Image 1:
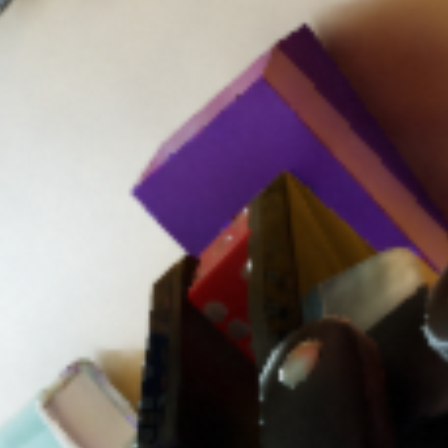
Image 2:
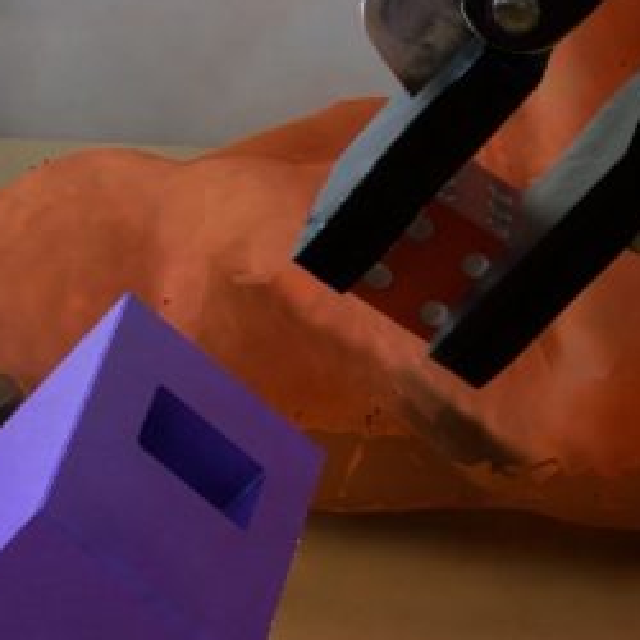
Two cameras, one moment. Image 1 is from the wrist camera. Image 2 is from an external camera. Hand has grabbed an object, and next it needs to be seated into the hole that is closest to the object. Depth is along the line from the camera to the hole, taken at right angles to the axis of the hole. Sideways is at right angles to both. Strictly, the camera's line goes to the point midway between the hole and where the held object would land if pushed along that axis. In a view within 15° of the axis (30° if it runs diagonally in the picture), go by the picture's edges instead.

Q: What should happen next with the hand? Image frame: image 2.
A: Tilt the object's rear end 3.2° to the right and 2.4° away from the viewer, pivoting on its leading end. Twist it 6.9° clockwise, as seen from its rear end. Shift the object 2.0 mm to the left and 5.5 mm toward the viewer. Then push it straight in.
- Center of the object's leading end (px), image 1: [268, 260]
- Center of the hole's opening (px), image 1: [287, 233]
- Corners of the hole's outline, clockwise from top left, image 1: [219, 228], [291, 167], [356, 237], [283, 296]
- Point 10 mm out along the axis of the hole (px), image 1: [284, 255]
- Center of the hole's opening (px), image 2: [202, 456]
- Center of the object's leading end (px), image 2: [391, 287]
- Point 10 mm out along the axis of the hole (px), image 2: [260, 396]
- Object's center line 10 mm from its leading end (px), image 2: [446, 221]
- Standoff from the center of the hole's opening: 27.4 mm
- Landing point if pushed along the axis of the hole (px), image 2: [230, 453]
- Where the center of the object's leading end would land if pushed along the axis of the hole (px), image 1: [280, 199]
